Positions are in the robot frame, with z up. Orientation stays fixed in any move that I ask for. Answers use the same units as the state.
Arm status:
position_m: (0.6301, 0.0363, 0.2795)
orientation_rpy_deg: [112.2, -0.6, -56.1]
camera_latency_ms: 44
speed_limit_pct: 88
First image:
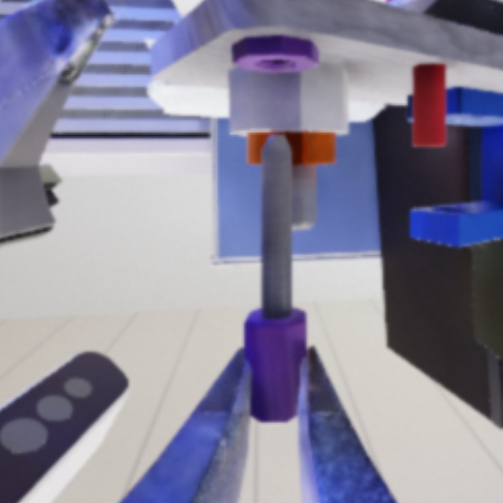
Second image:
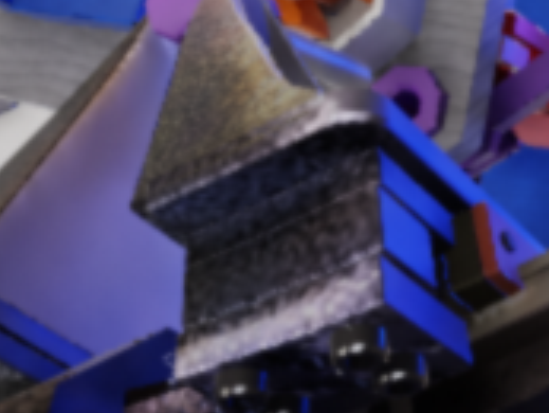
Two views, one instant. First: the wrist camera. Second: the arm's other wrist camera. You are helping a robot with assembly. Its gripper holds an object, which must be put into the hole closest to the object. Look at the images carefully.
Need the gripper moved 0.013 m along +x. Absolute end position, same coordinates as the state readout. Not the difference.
(0.6431, 0.0363, 0.2795)
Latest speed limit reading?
88%
